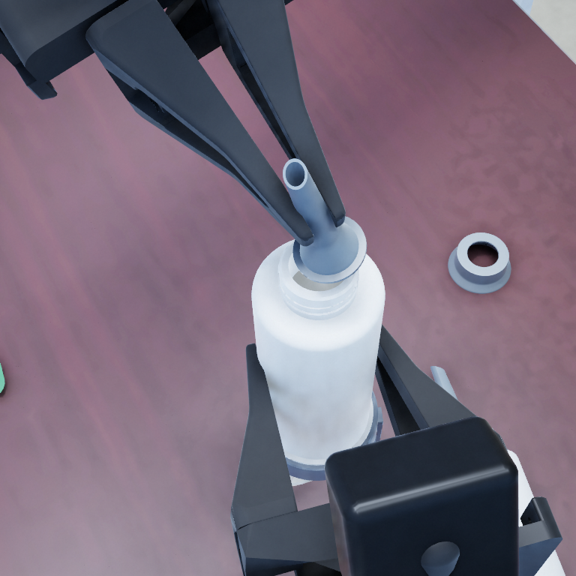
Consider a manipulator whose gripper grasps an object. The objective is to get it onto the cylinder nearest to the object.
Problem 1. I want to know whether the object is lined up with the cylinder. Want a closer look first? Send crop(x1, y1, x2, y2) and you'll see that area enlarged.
crop(160, 40, 470, 350)
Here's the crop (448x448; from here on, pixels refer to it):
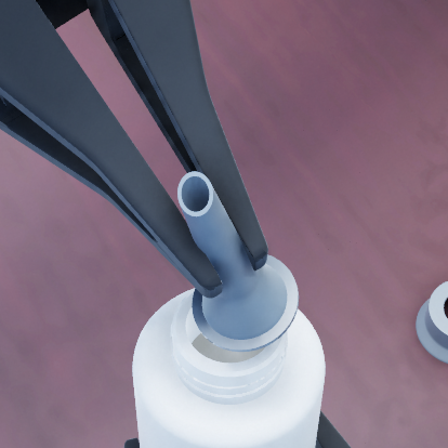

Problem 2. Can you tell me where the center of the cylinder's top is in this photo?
[229, 324]

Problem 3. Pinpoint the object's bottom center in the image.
[245, 302]

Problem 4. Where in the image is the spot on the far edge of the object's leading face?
[244, 254]

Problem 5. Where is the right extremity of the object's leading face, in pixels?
[298, 298]

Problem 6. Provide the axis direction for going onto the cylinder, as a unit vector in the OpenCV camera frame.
[0.03, 0.51, 0.86]

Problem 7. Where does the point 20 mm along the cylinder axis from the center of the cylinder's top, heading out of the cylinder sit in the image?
[229, 272]

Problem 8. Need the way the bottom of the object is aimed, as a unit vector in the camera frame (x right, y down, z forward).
[0.23, 0.37, 0.90]

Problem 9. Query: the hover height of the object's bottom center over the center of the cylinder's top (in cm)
0.99 cm

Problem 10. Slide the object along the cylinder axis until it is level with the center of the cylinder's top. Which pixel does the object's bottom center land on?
[245, 327]

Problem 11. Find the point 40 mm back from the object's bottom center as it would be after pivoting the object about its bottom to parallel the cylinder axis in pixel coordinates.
[247, 183]

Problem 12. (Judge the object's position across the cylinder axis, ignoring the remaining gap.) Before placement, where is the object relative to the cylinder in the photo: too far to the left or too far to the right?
It's too far to the right.

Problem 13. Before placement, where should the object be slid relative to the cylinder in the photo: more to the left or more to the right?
It should be slid more to the left.

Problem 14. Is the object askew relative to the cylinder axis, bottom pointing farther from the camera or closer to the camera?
Farther

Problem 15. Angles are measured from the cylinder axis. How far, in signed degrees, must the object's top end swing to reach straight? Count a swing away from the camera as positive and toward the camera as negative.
+9°

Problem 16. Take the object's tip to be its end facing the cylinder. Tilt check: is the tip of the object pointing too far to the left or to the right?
right

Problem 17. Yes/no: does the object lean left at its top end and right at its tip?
yes

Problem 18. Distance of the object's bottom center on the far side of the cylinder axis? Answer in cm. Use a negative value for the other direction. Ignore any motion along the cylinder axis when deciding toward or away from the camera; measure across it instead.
-0.06

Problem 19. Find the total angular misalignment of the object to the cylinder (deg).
14°
